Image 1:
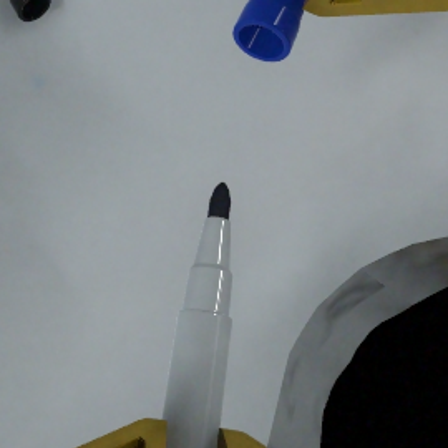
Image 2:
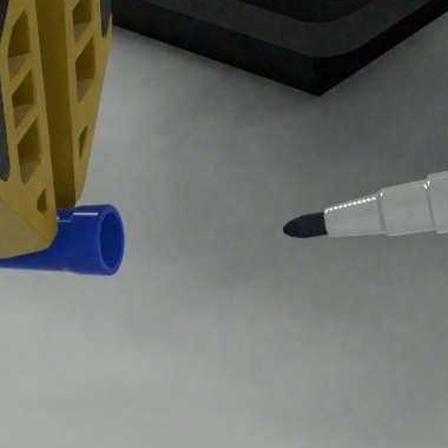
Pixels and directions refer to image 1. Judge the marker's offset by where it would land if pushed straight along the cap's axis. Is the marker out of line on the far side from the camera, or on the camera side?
On the far side from the camera, 1.4 mm.
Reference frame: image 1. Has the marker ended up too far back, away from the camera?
Yes
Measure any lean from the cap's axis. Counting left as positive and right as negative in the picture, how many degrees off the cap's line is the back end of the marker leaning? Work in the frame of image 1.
-15°
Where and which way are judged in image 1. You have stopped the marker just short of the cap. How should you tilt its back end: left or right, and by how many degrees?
Left, 15°
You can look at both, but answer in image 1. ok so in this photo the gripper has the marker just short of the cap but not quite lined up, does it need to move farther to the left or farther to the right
farther to the left
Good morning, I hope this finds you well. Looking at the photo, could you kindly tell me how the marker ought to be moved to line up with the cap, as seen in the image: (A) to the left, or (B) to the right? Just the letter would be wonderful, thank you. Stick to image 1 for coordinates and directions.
A
